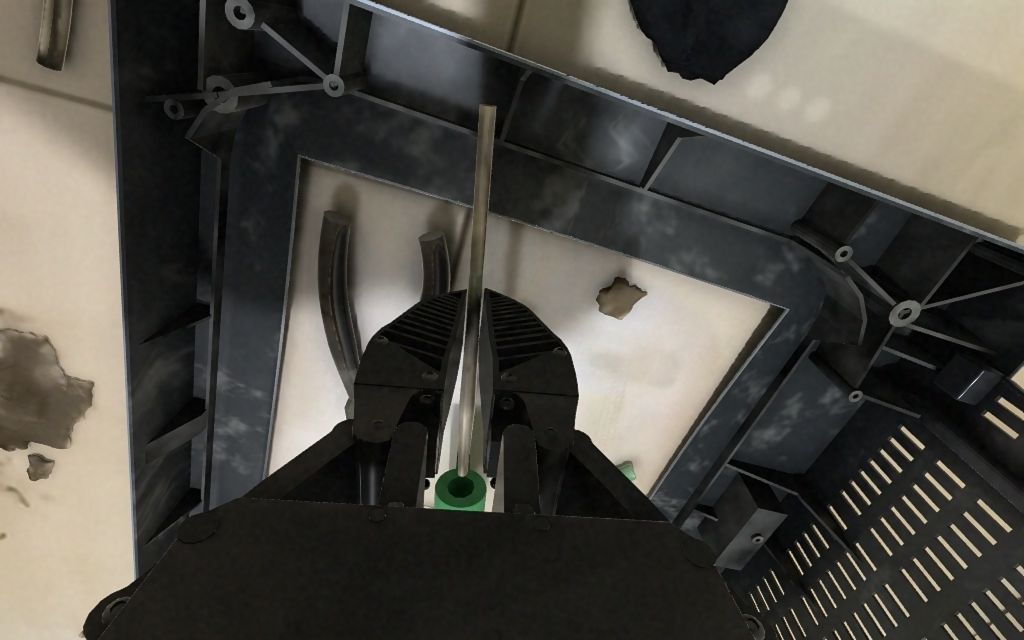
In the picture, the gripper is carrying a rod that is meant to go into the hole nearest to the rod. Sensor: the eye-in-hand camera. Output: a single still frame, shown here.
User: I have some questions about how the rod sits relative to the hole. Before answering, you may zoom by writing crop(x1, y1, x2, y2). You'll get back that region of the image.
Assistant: crop(410, 410, 510, 510)
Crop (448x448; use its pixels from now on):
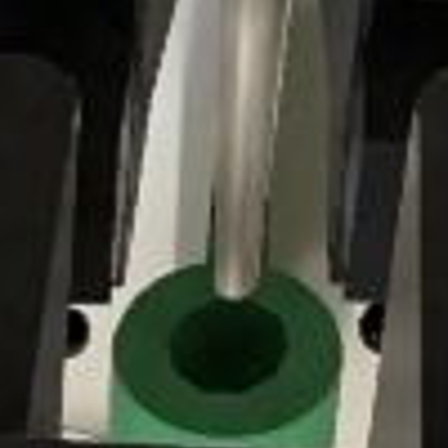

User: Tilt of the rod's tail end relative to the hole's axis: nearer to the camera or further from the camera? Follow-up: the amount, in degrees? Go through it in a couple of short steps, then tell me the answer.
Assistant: Leading end at x=235, y=282
30 mm back along its center line: x=252, y=43
If it were straight, that would be at x=254, y=43
The difference has a component of 0.5 px further from the camera
At about 7.26 px/mm, that's 0.5 / 7.26 = 0.1 mm
Its tail end leans asin(0.1 / 30) = 0° that way
Answer: 0 degrees

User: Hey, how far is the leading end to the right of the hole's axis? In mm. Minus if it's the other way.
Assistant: 0.2

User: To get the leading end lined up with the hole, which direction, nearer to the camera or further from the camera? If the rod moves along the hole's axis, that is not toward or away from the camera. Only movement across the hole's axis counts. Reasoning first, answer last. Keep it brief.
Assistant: Leading end at x=235, y=282, hole at x=228, y=345
Gap along the axis ≈ 0.5 mm
Pushed straight in, it lands at x=235, y=286
Its miss has a component of 58.7 px further from the camera
Scale that way ≈ 7.99 px/mm
Offset = 58.7 / 7.99 = 7.3 mm
Answer: nearer

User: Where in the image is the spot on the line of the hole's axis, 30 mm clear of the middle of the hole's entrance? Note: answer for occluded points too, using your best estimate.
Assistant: x=247, y=103

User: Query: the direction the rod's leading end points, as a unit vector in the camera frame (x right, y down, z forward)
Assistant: [-0.10, 0.87, 0.48]
